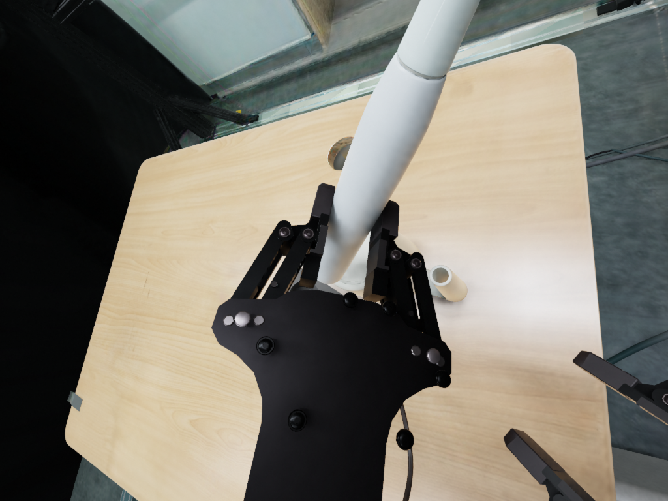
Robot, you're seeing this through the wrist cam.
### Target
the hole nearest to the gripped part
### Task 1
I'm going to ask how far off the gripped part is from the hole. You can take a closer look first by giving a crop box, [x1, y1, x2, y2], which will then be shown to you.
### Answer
[210, 180, 390, 360]
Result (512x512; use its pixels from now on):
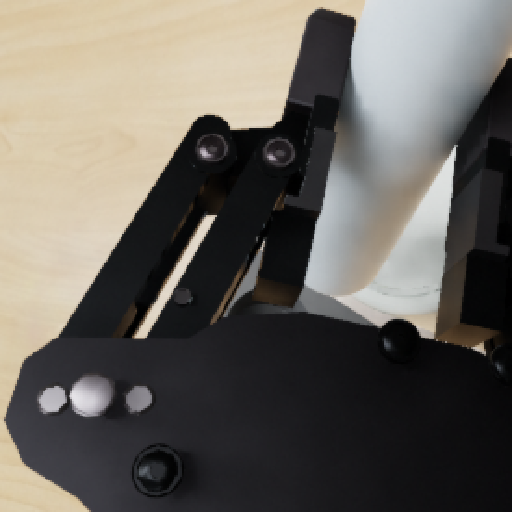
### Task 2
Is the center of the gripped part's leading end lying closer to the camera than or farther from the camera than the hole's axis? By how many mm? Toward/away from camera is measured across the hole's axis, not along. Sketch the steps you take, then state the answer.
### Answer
Leading end at [334, 253], hole at [269, 327]
Gap along the axis ≈ 82.5 mm
Pushed straight in, it lands at [291, 346]
Its miss has a component of 9.4 px closer to the camera
Scale that way ≈ 2.77 px/mm
Offset = 9.4 / 2.77 = 3.4 mm
Answer: 3.4 mm closer
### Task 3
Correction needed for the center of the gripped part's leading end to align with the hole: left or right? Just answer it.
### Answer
left
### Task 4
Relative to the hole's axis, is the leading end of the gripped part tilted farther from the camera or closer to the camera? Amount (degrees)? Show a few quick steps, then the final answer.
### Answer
Leading end at [334, 253]
50 mm back along its center line: [378, 155]
If it were straight, that would be at [378, 155]
The difference has a component of 0.1 px farther from the camera
At about 4.18 px/mm, that's 0.1 / 4.18 = 0.0 mm
Its back end leans asin(0.0 / 50) = 0° that way
Answer: 0 degrees
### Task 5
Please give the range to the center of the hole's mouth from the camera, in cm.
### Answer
27.8 cm
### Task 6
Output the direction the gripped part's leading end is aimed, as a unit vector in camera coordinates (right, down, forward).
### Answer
[-0.20, 0.45, 0.87]
